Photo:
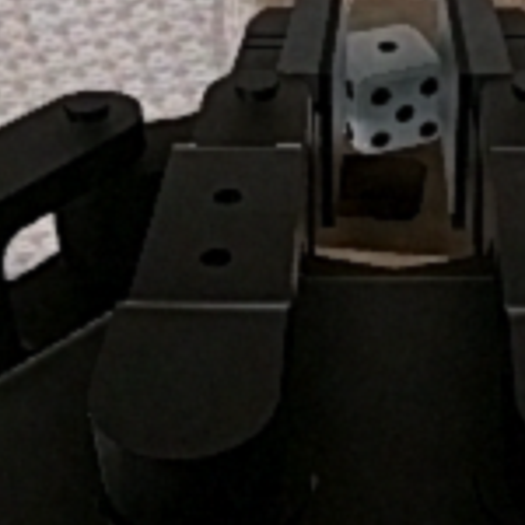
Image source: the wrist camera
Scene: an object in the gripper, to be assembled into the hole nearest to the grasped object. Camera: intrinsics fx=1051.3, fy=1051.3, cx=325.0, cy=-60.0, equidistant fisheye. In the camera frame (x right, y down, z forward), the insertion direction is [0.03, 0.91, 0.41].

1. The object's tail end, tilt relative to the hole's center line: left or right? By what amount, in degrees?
0°
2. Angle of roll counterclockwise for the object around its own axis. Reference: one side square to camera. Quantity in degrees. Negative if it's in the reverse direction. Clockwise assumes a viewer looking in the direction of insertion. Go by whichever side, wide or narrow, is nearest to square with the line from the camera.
+21
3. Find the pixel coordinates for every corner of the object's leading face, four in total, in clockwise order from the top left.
(330, 112), (411, 96), (446, 143), (359, 162)
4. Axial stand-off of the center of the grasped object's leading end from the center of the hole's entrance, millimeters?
4 mm
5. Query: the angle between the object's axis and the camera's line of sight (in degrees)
55°
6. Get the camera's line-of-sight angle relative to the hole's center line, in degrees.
52°
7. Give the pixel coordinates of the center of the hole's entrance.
(372, 186)
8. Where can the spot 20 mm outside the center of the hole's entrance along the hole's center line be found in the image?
(372, 77)
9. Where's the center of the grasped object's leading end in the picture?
(387, 128)
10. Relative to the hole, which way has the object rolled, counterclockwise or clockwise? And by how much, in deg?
counterclockwise, 27°
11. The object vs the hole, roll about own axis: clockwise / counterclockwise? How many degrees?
counterclockwise, 27°
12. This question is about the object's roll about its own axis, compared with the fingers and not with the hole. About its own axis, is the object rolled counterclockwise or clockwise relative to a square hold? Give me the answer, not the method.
counterclockwise
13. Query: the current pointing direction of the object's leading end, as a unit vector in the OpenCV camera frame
[0.02, 0.91, 0.42]
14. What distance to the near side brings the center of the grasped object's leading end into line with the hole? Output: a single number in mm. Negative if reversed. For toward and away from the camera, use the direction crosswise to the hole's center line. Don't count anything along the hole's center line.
+10
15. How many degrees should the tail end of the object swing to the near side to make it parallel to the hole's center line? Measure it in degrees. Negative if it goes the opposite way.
-1
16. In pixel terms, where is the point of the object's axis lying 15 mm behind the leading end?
(387, 48)
